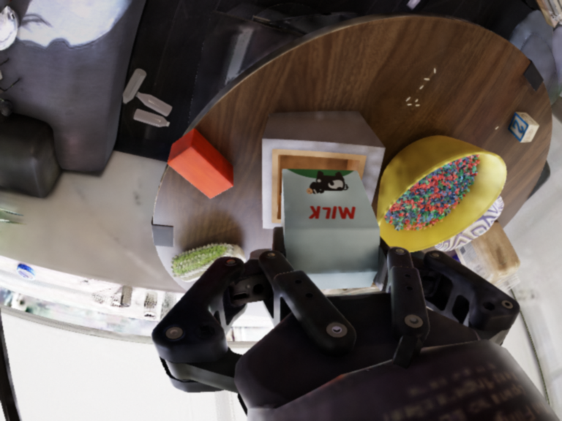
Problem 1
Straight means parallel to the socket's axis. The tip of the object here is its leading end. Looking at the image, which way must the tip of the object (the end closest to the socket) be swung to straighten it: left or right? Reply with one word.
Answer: right
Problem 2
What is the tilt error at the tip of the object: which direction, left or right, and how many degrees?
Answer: Left, 2°
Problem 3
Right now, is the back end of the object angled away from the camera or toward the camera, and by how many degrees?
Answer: Away from the camera, 8 degrees
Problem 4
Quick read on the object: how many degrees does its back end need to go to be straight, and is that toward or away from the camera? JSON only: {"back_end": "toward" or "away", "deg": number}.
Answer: {"back_end": "toward", "deg": 8}
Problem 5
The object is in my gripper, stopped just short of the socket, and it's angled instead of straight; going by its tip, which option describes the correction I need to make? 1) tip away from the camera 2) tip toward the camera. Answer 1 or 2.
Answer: 1
